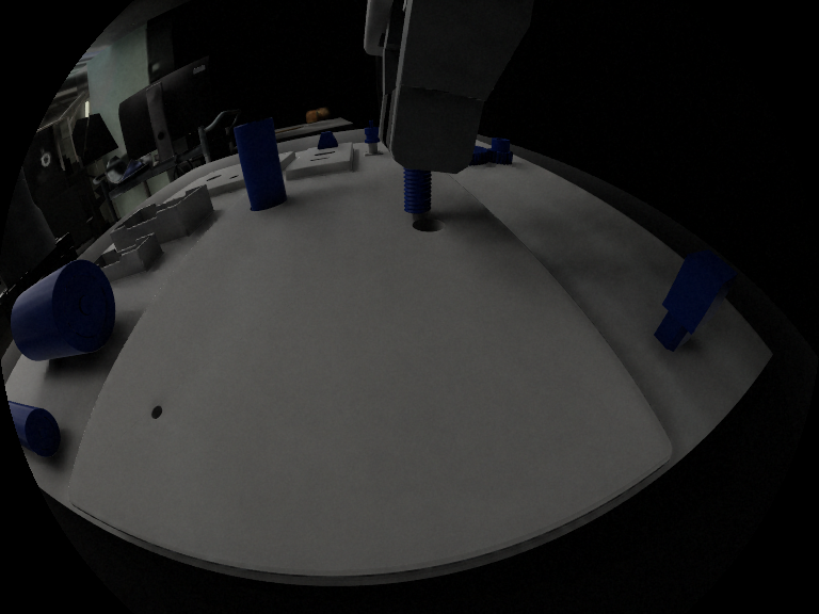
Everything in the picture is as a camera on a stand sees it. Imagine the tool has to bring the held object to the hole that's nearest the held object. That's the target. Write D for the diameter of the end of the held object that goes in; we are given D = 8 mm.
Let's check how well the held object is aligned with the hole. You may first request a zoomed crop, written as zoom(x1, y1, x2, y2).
zoom(380, 140, 490, 250)
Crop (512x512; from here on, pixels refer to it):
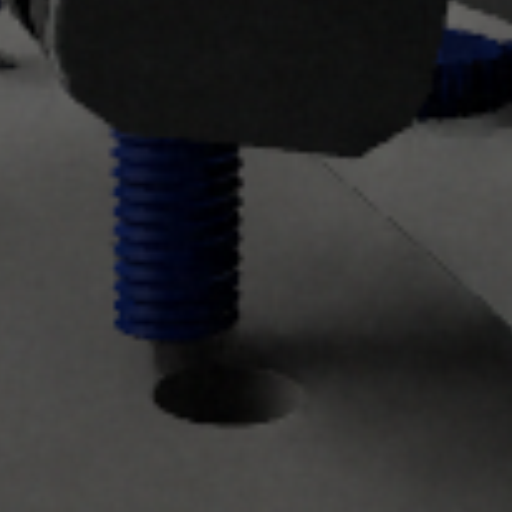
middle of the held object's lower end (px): [177, 321]
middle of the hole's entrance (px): [228, 392]
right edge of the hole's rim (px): [302, 393]
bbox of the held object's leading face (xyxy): [114, 301, 239, 343]
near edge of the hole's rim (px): [230, 424]
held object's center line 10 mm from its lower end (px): [177, 175]
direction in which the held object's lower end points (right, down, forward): [0.01, 0.77, 0.64]
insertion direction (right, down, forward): [0.02, 0.76, 0.65]
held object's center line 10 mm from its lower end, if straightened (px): [175, 176]
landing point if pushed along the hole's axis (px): [177, 351]
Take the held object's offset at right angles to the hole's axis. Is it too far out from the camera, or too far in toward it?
Too far out from the camera, 7 mm.
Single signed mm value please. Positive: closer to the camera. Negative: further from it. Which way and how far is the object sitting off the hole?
-7
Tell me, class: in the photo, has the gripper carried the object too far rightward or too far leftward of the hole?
It has carried it too far leftward.
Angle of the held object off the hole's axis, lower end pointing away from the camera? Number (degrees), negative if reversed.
-1
